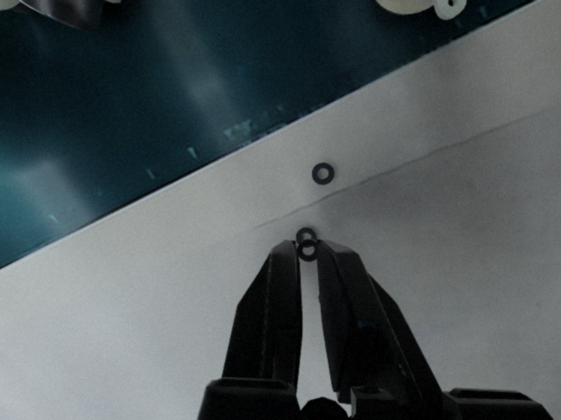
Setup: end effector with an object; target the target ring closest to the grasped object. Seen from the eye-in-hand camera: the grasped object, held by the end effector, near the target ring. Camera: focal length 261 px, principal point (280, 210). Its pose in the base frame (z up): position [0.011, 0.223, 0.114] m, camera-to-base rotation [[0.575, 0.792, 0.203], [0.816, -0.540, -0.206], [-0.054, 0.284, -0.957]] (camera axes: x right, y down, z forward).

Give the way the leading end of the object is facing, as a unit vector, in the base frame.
[0.10, -0.10, -0.99]
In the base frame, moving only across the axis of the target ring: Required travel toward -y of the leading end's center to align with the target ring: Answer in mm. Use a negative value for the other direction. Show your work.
Move to the right ≈ -0.4 mm, along [0.47, 0.88, 0.00]
Move away from the viewer ≈ -0.1 mm, along [0.88, -0.47, 0.00]
y: -0.4 × 0.88 + -0.1 × -0.47 = -0.3 mm
=> 0.3
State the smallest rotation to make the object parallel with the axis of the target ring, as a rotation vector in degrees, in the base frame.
[6, 6, 0]
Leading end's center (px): (308, 249)
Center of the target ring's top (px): (306, 238)
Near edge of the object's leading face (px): (307, 238)
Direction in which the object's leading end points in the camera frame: [0.03, -0.15, 0.99]
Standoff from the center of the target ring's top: 11.7 mm
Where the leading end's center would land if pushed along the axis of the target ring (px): (307, 238)
